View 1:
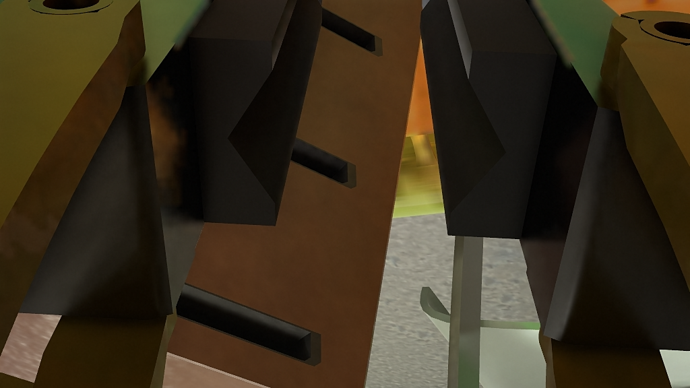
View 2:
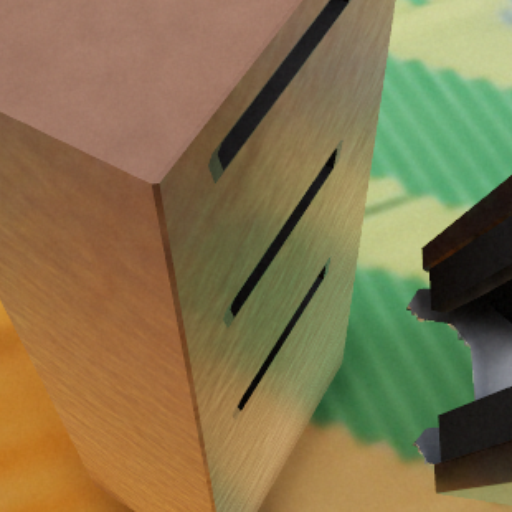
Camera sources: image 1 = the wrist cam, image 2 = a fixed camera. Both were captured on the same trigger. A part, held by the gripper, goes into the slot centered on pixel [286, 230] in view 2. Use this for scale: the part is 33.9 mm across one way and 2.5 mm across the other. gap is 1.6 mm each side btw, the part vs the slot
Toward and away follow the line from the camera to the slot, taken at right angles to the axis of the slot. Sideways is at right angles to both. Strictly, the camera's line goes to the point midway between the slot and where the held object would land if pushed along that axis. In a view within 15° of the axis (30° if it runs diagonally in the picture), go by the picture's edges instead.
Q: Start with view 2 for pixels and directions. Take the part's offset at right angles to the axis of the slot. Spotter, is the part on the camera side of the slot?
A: No
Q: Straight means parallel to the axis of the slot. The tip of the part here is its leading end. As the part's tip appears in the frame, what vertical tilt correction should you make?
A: Tip tilted up
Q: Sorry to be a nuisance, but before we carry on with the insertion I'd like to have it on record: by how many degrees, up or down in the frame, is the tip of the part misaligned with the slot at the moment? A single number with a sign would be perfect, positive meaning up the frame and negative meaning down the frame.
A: -22°
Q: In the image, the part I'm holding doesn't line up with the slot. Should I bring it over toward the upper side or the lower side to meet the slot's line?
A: upper
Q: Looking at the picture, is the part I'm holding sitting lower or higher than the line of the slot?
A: lower
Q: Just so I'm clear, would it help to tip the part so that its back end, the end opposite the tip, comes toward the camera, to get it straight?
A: Yes
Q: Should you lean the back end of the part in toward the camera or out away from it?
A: toward
